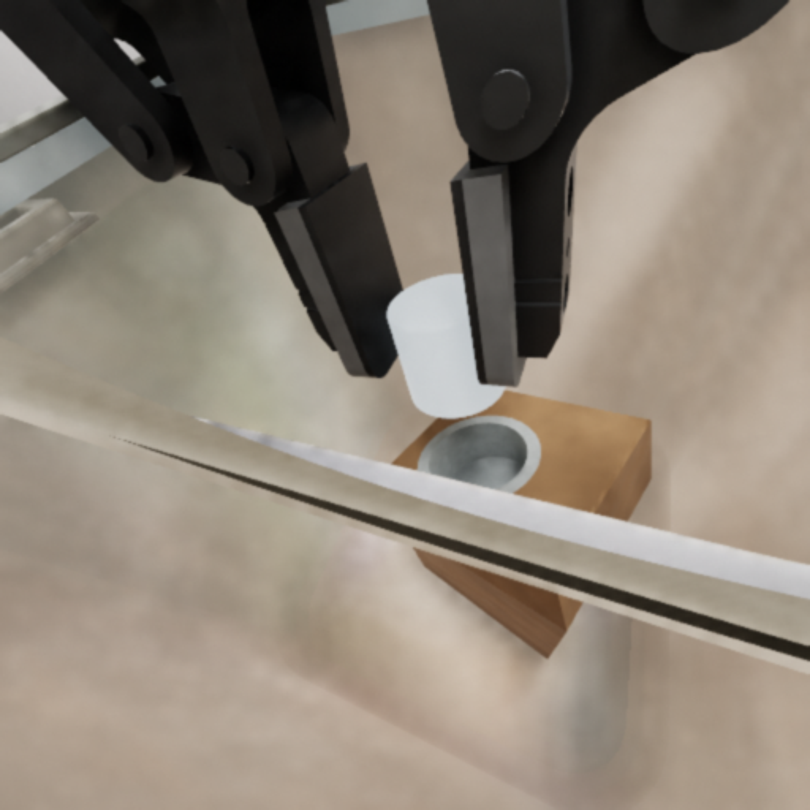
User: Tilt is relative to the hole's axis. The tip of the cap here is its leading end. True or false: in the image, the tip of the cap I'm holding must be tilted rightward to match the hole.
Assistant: True
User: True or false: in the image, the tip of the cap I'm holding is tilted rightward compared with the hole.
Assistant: False
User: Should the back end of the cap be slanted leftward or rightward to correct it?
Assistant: It should be slanted leftward.
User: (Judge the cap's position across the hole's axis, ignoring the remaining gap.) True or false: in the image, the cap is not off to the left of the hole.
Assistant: True
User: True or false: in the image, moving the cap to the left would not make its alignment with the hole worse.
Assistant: True
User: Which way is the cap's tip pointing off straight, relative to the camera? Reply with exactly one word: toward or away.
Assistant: away
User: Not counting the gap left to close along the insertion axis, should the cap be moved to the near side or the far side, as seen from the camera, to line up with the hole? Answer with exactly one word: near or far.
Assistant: near
